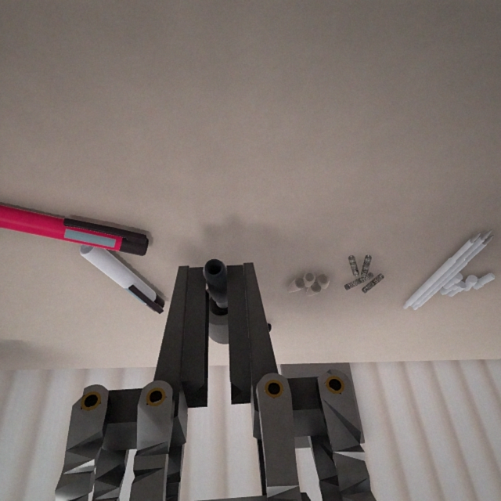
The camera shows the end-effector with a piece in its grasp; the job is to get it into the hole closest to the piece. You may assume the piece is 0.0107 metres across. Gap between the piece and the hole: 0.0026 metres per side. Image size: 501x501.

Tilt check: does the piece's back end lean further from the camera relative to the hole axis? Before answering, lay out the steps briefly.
Leading end at x=223, y=301
50 mm back along its center line: x=214, y=268
If it were straight, that would be at x=213, y=251
The difference has a component of 15.9 px nearer to the camera
At about 1.96 px/mm, that's 15.9 / 1.96 = 8.1 mm
Its back end leans asin(8.1 / 50) = 9° that way, so its leading end points further from the camera
Answer: No
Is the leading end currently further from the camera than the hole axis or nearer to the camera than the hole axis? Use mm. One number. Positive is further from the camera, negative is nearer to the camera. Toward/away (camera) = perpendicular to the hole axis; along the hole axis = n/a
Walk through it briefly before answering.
Leading end at x=223, y=301, hole at x=221, y=303
Gap along the axis ≈ 22.2 mm
Pushed straight in, it lands at x=226, y=316
Its miss has a component of 14.4 px nearer to the camera
Scale that way ≈ 1.51 px/mm
Offset = 14.4 / 1.51 = 9.5 mm
Answer: -9.5
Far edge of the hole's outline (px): x=218, y=292
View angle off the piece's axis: 17°
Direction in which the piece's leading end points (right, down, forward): [0.01, 0.41, 0.91]
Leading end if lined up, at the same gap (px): x=217, y=286
